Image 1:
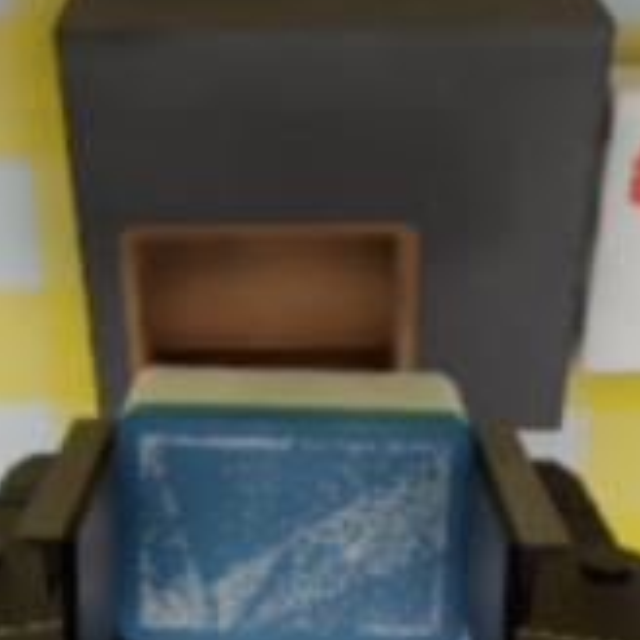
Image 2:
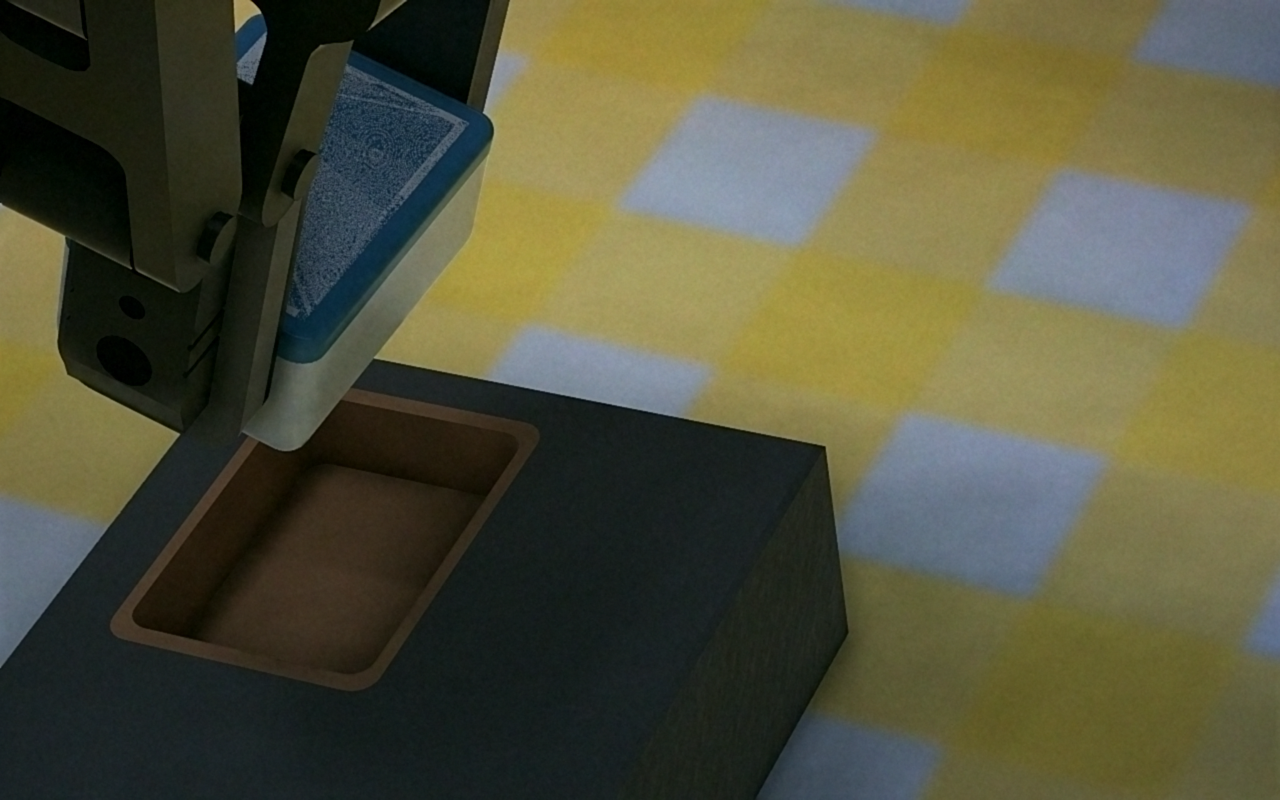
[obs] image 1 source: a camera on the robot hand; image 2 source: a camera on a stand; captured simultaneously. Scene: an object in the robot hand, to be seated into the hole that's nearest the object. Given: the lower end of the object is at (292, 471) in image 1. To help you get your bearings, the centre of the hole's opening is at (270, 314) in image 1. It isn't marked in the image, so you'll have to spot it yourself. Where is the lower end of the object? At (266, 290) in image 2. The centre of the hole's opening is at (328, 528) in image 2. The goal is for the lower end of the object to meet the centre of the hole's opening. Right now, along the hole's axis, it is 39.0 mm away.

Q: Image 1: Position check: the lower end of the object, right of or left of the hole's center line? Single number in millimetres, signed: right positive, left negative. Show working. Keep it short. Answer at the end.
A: Leading end at (292, 471), hole at (270, 314)
Gap along the axis ≈ 39.0 mm
Pushed straight in, it lands at (291, 305)
Its miss has a component of 21.6 px right
Scale that way ≈ 6.05 px/mm
Offset = 21.6 / 6.05 = 3.6 mm
Answer: 3.6

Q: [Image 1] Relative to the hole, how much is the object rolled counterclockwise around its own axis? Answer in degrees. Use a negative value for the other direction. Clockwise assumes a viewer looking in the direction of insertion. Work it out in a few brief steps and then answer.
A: Across its leading end, its midline runs from (139, 466) to (446, 475)
Matched to the hole, that would run from (139, 471) to (446, 470)
So it's rolled about 2° clockwise
Answer: -2

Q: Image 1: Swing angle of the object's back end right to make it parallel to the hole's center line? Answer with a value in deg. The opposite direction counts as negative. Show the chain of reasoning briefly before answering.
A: Leading end at (292, 471)
10 mm back along its center line: (292, 504)
If it were straight, that would be at (293, 525)
The difference has a component of 1.1 px left
At about 7.78 px/mm, that's 1.1 / 7.78 = 0.1 mm
Its back end leans asin(0.1 / 10) = 1° that way, so its leading end points right
Answer: 1

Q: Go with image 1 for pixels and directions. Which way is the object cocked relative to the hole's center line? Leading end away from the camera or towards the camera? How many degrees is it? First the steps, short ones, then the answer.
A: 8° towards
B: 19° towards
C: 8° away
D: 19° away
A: Leading end at (292, 471)
10 mm back along its center line: (292, 504)
If it were straight, that would be at (293, 525)
The difference has a component of 18.1 px towards the camera
At about 5.63 px/mm, that's 18.1 / 5.63 = 3.2 mm
Its back end leans asin(3.2 / 10) = 19° that way, so its leading end points away from the camera
Answer: D

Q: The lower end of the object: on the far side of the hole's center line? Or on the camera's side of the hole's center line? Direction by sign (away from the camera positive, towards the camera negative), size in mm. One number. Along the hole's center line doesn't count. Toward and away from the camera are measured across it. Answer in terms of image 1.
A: -1.8

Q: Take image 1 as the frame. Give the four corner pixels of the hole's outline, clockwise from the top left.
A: (132, 235), (404, 232), (397, 387), (146, 389)

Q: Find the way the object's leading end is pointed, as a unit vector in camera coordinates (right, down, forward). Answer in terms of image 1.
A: [0.02, -0.20, 0.98]

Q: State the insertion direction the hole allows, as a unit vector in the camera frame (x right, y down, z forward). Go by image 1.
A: [0.00, -0.50, 0.86]

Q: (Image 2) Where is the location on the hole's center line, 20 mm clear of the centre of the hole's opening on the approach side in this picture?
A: (298, 398)

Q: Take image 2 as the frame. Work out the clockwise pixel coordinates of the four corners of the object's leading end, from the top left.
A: (243, 127), (474, 239), (291, 466), (49, 344)

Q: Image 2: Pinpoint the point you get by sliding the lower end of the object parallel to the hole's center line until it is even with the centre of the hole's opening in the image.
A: (327, 551)
